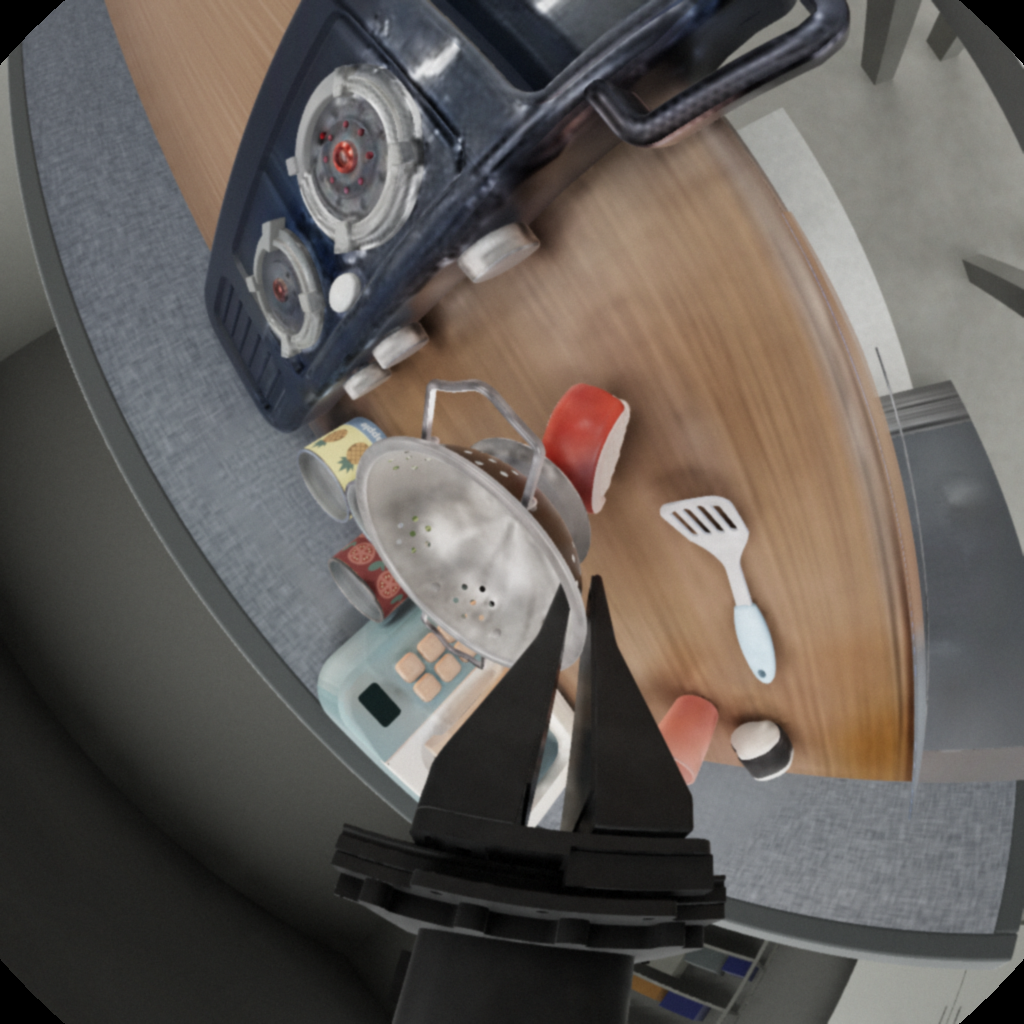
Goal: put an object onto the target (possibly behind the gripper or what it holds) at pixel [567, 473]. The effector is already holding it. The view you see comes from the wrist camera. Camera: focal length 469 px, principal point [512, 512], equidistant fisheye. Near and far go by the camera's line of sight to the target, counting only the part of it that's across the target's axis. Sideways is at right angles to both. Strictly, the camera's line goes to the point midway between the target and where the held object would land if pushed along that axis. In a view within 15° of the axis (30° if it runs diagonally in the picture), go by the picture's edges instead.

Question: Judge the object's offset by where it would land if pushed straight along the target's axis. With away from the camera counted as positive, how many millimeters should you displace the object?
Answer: -4.6 mm
